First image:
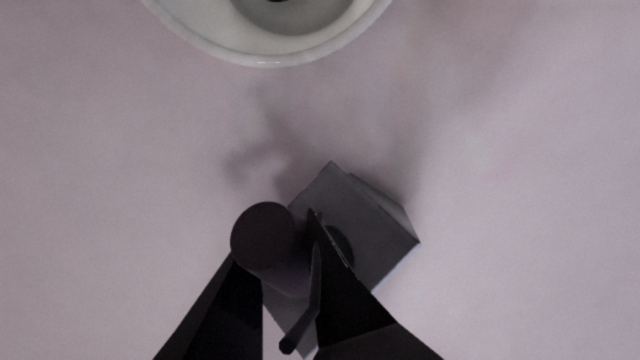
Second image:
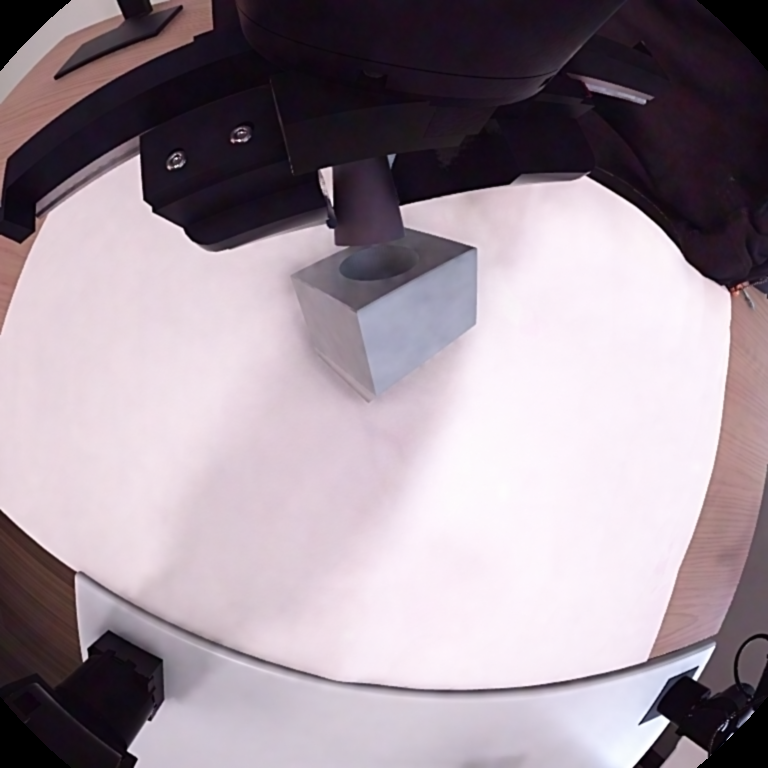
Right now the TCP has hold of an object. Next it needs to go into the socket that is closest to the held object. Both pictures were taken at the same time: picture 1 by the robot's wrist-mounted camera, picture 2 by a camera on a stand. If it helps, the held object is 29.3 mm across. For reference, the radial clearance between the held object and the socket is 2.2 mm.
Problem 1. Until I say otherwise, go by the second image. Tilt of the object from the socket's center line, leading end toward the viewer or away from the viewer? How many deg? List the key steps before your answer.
If it were straight, the object would be seen about 69° from end-on
It's seen about 81° from end-on
Its tail end leans 81 - 69 = 12° away from the viewer, so its leading end points toward the viewer
So: 12° toward

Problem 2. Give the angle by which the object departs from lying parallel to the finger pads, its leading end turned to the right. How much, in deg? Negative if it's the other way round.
-5

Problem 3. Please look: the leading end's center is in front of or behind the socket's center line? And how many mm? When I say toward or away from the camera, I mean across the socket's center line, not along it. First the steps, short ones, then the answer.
The second image: leading end at (370, 238), socket at (378, 261)
The first image: leading end at (301, 258), socket at (314, 261)
Let g be the gap along the axis, d the offset away from the second image's camera, and s the offset to the right in the second image
s ≈ -1.9 mm
In the second image it looks 9.9 mm out along the axis: 0.91 g + 0.42 d = 9.9
In the first image it looks -1.6 mm across the axis (down is positive): -1.0 d - 0.09 s = -1.6
Solving: g = 10.1 mm, d = 1.8 mm
So: 1.8 mm behind

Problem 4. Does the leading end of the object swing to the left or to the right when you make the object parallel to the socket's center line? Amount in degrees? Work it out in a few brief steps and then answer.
Leading end at (370, 238)
30 mm back along its center line: (360, 167)
If it were straight, that would be at (357, 169)
The difference has a component of 3.9 px to the right
At about 2.63 px/mm, that's 3.9 / 2.63 = 1.5 mm
Its tail end leans asin(1.5 / 30) = 3° that way, so its leading end points to the left
So: 3° right

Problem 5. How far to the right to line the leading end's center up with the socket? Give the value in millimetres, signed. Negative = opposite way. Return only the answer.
1.9

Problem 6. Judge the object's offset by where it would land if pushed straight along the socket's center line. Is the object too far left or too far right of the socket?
left
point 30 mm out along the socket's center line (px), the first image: (284, 263)
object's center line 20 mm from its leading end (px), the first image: (280, 246)
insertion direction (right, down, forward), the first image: [0.32, 0.22, 0.92]
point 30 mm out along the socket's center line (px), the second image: (366, 193)
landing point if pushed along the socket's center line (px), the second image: (373, 260)
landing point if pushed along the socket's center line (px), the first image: (309, 258)
